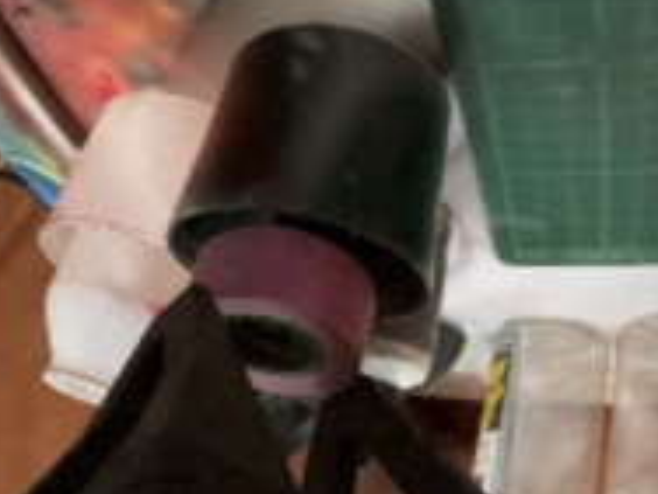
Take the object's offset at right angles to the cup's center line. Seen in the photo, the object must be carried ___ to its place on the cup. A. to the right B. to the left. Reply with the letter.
A
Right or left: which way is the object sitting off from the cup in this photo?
left
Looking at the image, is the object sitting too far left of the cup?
Yes
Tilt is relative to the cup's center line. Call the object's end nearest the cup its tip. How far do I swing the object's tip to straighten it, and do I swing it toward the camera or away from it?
12°, toward the camera
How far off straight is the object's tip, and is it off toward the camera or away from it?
12°, away from the camera
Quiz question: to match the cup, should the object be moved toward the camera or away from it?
Away from it
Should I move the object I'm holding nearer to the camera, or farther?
I should move it farther.
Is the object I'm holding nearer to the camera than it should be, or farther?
It's nearer than it should be.
